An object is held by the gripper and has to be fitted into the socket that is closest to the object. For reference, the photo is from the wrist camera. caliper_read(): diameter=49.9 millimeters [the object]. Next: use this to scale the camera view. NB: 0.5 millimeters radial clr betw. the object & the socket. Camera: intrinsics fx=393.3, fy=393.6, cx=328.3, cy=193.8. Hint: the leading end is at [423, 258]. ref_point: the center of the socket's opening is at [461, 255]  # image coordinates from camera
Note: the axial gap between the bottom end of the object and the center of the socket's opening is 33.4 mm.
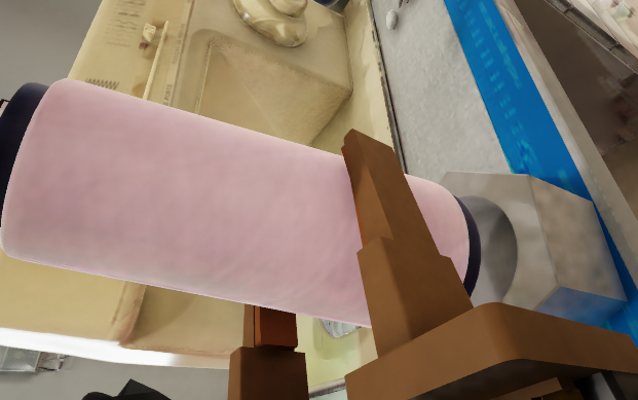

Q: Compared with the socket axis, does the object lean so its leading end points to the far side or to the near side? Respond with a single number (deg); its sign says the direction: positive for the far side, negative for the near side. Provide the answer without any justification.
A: 0
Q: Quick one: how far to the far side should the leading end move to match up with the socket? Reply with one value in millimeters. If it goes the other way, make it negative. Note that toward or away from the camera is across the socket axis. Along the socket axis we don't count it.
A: 14.9
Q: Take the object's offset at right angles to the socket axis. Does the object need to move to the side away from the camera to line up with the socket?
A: Yes
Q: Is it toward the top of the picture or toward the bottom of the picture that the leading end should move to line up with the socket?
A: Up
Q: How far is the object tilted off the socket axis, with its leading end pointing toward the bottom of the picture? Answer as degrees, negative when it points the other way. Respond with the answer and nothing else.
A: 1
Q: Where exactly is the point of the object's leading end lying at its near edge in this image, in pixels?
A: [480, 272]
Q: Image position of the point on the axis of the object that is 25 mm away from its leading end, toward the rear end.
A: [364, 243]
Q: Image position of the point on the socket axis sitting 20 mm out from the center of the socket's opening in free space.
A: [425, 247]
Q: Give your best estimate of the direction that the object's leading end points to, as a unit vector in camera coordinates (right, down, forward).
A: [0.85, 0.25, 0.47]
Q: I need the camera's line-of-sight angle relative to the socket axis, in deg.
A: 42
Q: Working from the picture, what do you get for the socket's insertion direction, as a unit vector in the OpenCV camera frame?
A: [0.85, 0.24, 0.46]
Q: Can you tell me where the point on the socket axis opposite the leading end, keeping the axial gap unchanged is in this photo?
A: [398, 240]
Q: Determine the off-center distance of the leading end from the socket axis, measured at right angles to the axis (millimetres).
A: 15.5
